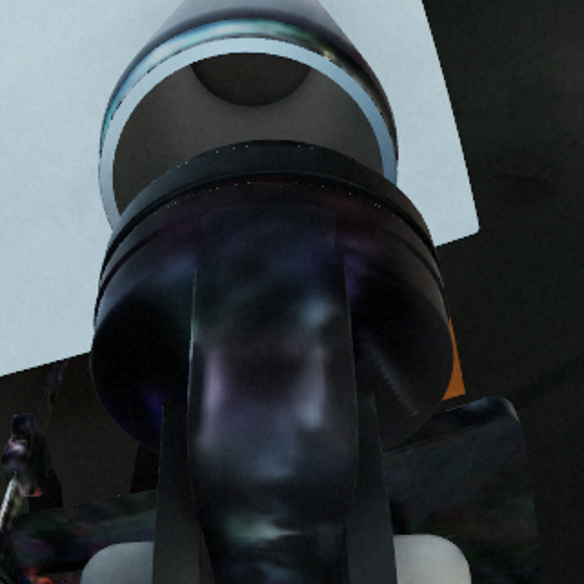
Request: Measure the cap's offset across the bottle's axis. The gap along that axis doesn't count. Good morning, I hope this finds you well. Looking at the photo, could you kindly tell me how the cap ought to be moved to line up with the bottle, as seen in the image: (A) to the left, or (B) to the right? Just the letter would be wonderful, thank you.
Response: A
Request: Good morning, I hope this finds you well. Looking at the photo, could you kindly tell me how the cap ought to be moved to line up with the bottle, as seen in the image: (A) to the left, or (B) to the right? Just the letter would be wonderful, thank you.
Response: A
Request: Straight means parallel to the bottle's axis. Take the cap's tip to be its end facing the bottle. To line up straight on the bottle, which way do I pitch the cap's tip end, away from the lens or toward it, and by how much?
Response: Away from the lens, 11°
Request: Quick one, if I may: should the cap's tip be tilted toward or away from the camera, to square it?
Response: Away
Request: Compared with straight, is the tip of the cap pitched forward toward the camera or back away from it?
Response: The tip is pitched forward toward the camera.
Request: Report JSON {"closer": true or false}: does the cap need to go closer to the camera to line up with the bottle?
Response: {"closer": true}
